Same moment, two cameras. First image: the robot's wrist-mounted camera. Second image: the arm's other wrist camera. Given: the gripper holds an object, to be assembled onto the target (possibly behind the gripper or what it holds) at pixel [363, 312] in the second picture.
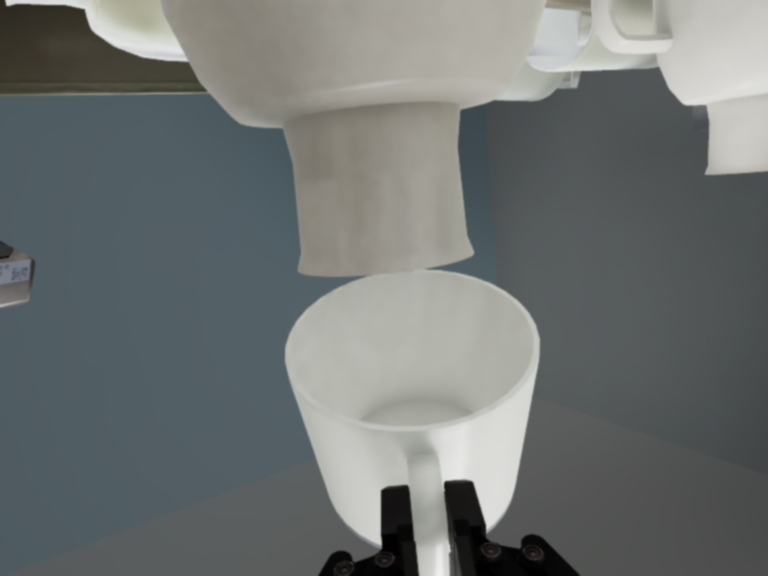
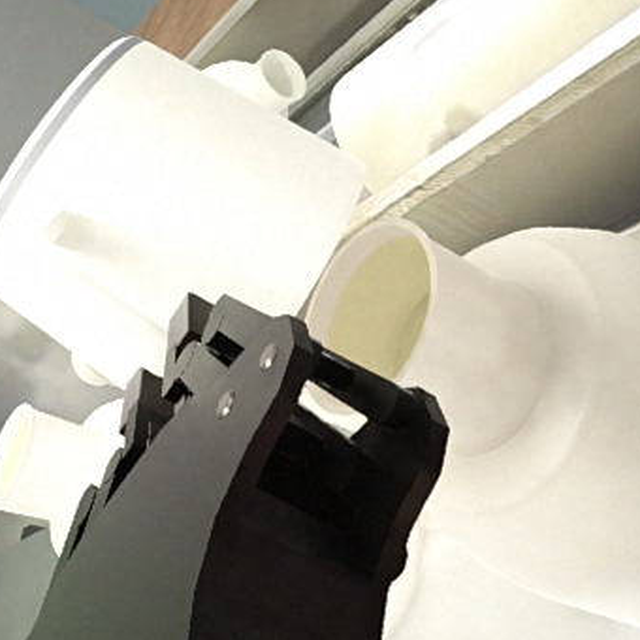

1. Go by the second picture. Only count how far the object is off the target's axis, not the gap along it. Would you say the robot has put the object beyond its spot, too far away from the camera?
Yes
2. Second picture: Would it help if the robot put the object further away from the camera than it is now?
No
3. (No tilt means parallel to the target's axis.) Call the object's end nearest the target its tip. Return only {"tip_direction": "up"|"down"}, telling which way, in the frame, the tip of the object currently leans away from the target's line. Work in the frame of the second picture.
{"tip_direction": "down"}
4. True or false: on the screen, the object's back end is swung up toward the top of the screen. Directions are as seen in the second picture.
True
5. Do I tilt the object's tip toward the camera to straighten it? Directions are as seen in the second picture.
No.
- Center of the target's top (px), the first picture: x=385, y=259
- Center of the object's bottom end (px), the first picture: x=410, y=335
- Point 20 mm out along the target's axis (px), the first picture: x=391, y=314
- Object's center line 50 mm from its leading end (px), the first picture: x=417, y=431
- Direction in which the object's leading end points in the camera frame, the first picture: [-0.08, -0.83, -0.55]
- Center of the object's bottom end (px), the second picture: x=276, y=295
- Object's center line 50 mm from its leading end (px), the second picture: x=129, y=200
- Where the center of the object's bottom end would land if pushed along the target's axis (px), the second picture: x=352, y=327
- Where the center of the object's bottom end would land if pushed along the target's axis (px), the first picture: x=402, y=258
